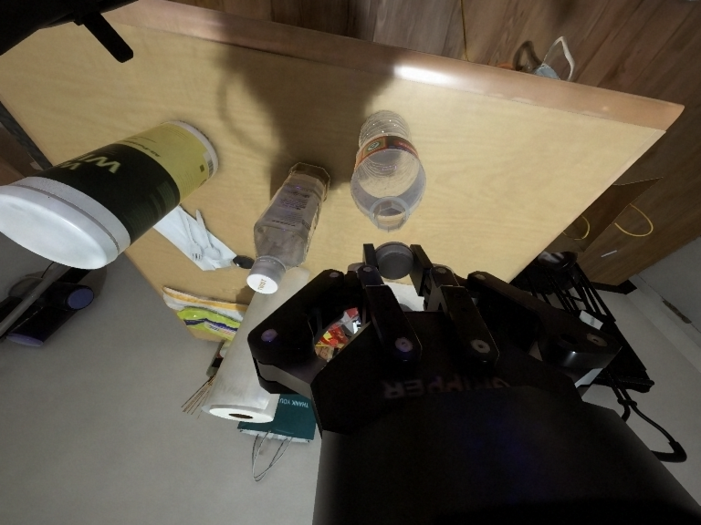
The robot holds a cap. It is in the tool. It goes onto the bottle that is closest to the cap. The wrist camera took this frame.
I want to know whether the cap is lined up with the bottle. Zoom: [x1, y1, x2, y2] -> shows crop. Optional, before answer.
[320, 180, 440, 300]
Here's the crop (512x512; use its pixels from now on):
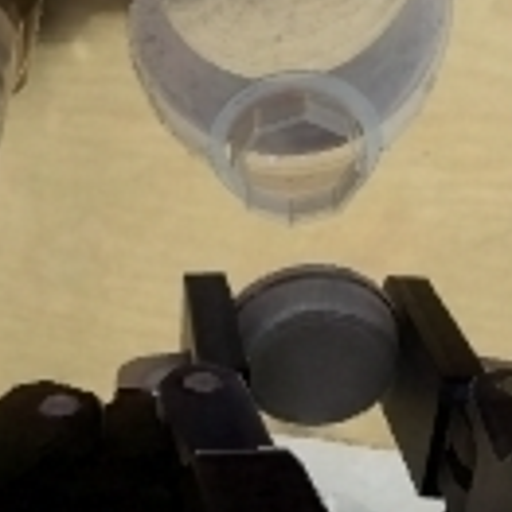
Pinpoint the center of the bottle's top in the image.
(298, 173)
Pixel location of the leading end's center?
(306, 332)
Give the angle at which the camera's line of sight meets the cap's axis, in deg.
36
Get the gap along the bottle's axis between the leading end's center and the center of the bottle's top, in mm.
24
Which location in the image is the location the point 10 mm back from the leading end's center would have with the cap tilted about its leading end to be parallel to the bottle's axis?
(309, 374)
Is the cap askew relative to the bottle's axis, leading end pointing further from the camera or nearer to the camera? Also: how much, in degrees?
9 deg further
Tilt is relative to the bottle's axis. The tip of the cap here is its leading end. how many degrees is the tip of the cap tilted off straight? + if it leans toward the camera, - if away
-9°
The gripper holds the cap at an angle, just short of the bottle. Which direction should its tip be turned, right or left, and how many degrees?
Right, 6 degrees
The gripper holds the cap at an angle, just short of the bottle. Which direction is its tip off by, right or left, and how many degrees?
Left, 6 degrees
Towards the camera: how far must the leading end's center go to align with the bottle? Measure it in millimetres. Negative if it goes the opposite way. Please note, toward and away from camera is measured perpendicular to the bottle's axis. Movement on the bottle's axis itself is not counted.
16
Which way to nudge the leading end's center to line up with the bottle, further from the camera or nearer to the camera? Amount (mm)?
16 mm nearer
